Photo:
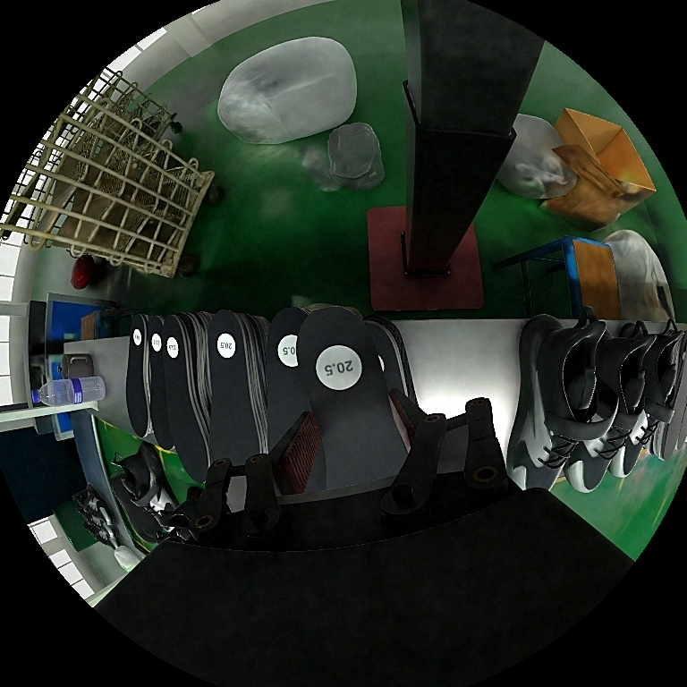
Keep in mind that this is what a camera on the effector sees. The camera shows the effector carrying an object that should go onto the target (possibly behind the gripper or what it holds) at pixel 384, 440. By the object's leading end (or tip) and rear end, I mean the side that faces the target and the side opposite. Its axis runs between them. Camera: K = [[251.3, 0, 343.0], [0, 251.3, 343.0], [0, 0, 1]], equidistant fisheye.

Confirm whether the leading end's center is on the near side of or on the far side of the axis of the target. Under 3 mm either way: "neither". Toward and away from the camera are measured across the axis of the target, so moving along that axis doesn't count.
near side
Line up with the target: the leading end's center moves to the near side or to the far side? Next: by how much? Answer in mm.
far side, 4.9 mm
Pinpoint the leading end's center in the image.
(365, 454)
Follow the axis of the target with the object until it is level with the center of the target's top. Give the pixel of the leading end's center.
(372, 433)
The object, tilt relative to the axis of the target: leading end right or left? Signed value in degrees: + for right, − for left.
-14
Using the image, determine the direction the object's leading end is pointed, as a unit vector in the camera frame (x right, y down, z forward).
[0.01, -0.18, 0.98]
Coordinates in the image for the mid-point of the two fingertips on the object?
(353, 415)
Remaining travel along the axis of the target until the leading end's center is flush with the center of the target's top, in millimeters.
Can't tell exactly at this size: probably 43 to 68 mm. A closer look would help.
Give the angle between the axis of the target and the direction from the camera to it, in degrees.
22°
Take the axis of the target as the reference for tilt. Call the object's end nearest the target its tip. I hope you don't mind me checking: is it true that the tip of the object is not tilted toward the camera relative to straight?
No
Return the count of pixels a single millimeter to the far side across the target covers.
1.0
